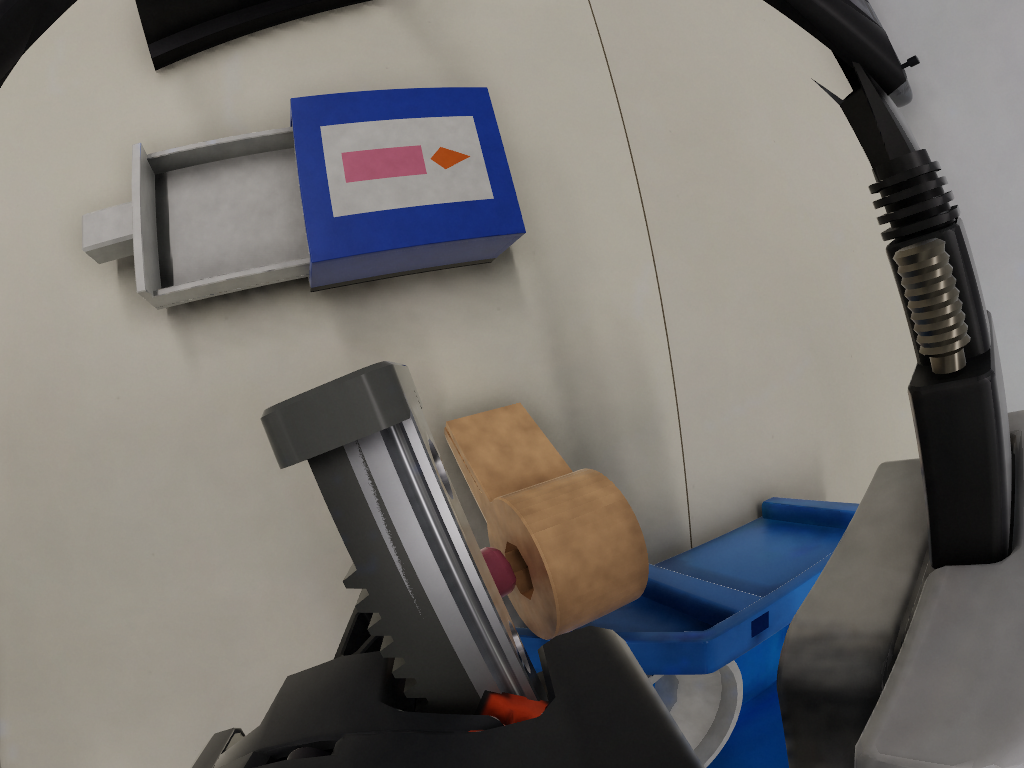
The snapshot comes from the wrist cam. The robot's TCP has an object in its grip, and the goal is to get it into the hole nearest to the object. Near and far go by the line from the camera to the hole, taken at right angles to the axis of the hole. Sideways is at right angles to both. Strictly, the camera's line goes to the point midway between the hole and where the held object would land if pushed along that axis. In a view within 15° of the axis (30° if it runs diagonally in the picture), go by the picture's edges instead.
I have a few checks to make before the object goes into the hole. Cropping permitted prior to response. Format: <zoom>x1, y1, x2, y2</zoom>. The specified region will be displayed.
<zoom>430, 480, 580, 630</zoom>
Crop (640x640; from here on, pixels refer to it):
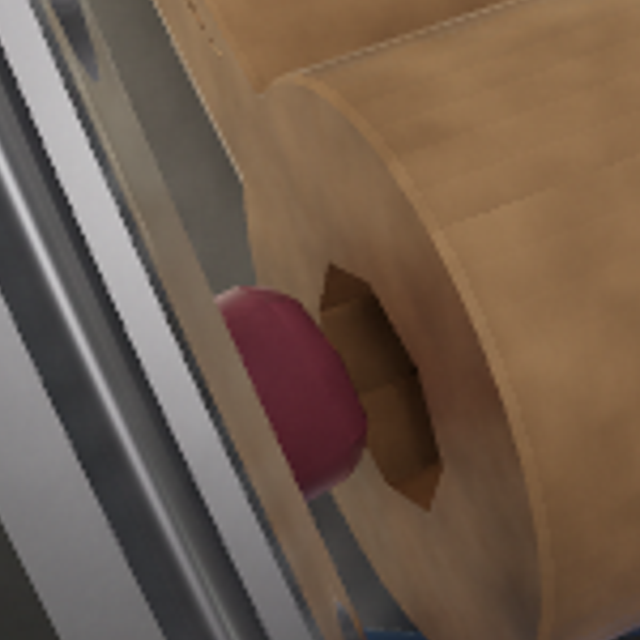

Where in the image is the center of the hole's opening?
x=377, y=387

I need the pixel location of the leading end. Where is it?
x=317, y=368

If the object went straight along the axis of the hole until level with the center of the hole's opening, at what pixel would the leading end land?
x=356, y=354

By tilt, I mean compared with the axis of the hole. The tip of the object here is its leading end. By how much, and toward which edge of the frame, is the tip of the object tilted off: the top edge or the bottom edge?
9° toward the top edge

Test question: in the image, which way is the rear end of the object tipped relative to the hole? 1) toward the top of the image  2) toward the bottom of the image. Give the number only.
2

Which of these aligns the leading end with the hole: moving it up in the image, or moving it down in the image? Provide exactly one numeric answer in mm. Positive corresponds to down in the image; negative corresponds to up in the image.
2

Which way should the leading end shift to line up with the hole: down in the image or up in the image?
down
